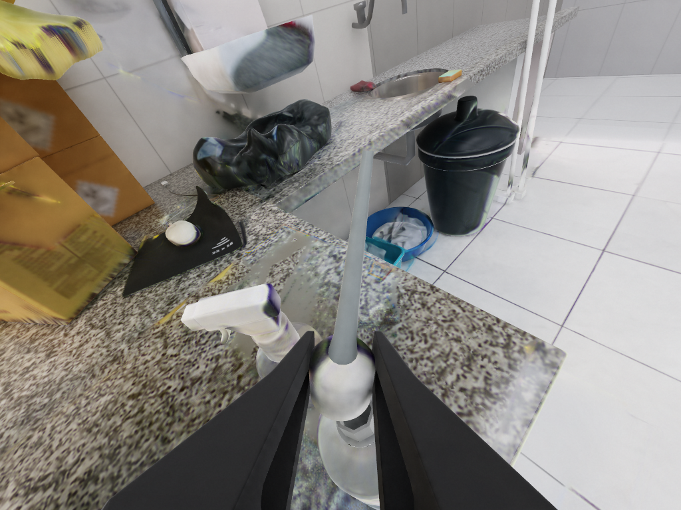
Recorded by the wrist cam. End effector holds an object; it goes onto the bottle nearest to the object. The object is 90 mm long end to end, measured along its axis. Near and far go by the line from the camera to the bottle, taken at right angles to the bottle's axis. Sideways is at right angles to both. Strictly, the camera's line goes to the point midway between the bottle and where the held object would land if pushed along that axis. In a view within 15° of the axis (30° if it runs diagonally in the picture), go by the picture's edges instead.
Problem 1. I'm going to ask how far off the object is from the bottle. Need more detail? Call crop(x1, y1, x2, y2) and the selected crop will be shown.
crop(200, 200, 430, 430)
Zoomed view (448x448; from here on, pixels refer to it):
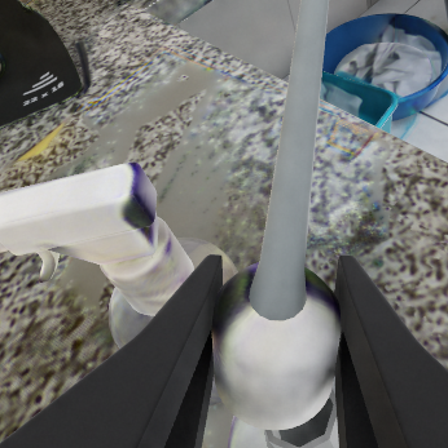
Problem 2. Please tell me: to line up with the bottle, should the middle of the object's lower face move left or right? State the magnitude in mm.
0.4 mm right
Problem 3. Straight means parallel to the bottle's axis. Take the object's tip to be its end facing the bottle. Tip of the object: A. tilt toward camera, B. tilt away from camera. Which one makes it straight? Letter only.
B
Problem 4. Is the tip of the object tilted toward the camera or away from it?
toward
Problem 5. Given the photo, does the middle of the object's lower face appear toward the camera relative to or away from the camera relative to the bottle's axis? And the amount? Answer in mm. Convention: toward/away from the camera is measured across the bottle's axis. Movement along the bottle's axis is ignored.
0.2 mm toward
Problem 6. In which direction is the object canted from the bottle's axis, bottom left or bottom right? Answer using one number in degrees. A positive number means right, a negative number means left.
-18
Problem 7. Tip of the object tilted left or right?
Left
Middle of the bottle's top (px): (298, 406)
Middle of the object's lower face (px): (273, 367)
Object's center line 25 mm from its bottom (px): (278, 289)
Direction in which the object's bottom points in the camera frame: [-0.03, 0.85, 0.53]
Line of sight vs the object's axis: 31°
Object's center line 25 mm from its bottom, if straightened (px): (243, 315)
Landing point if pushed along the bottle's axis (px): (297, 408)
